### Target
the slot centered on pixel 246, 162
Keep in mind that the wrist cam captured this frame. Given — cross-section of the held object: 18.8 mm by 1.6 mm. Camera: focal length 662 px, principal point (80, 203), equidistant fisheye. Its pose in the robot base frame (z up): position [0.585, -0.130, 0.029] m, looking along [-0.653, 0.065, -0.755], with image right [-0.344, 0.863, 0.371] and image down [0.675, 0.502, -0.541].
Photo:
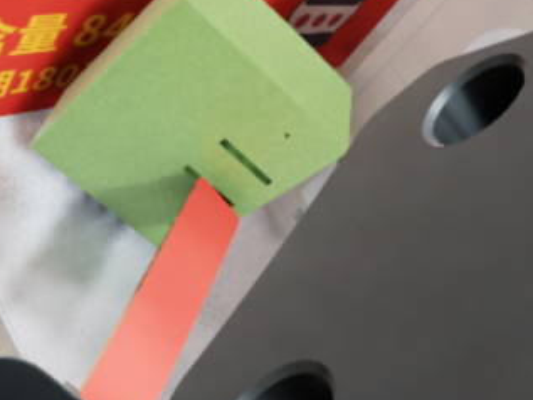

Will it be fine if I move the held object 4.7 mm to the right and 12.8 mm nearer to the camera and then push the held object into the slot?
Not yet. Swing the held object's rear end 6° to the right, pivoting on its leading end. Twist it 5° anticlockwise, as seen from its rear end. Then make that move, and guide it straight in.

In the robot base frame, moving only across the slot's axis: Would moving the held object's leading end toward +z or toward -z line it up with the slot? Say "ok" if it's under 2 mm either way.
+z

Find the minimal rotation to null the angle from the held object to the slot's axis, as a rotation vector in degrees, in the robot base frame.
[0, -2, 6]

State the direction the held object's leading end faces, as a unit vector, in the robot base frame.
[-0.99, 0.11, 0.03]
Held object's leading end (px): (219, 197)
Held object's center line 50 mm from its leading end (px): (156, 324)
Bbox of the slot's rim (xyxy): [218, 138, 272, 185]
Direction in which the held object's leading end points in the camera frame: [0.45, -0.63, 0.63]
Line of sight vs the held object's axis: 44°
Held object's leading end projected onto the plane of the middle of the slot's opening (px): (222, 189)
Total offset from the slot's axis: 13.6 mm
